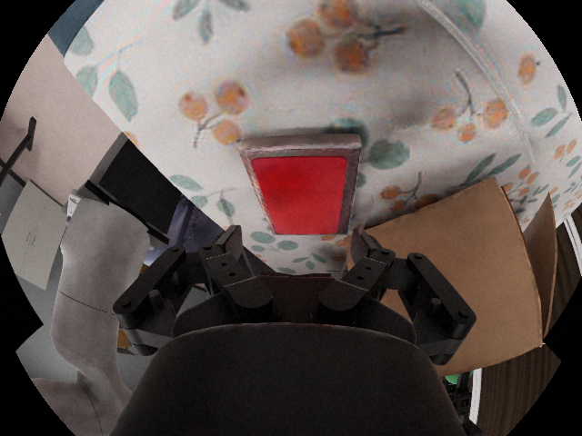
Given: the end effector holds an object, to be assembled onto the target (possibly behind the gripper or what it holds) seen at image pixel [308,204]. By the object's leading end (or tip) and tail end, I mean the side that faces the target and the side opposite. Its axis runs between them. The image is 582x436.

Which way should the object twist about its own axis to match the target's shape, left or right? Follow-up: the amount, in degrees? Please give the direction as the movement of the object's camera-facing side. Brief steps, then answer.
Across its leading end, its midline runs from (242, 246) to (352, 249)
Matched to the target, that would run from (244, 248) to (353, 246)
So it's rolled about 6° right
Final answer: 6° left
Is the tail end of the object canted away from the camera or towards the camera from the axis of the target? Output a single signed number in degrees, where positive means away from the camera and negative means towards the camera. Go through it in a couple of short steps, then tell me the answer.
If it were straight, the object would be seen about 67° from end-on
It's seen about 62° from end-on
Its tail end leans 67 - 62 = 5° towards the camera, so its leading end points away from the camera
Final answer: -5
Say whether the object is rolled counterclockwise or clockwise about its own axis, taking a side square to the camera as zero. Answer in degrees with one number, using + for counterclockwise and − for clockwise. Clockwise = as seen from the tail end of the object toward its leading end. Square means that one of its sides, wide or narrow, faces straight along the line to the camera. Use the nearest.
-1
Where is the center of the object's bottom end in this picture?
(297, 248)
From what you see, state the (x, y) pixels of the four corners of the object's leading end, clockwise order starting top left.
(220, 187), (379, 192), (337, 278), (255, 275)
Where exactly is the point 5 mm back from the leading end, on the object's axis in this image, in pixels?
(297, 254)
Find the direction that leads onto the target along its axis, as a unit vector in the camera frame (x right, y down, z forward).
[0.05, -0.85, 0.52]
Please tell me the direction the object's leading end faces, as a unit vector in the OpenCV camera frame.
[0.04, -0.80, 0.60]
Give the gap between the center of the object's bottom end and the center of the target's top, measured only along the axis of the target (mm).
41.4
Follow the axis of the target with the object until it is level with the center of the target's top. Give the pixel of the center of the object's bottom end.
(299, 203)
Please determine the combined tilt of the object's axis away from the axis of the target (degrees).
5
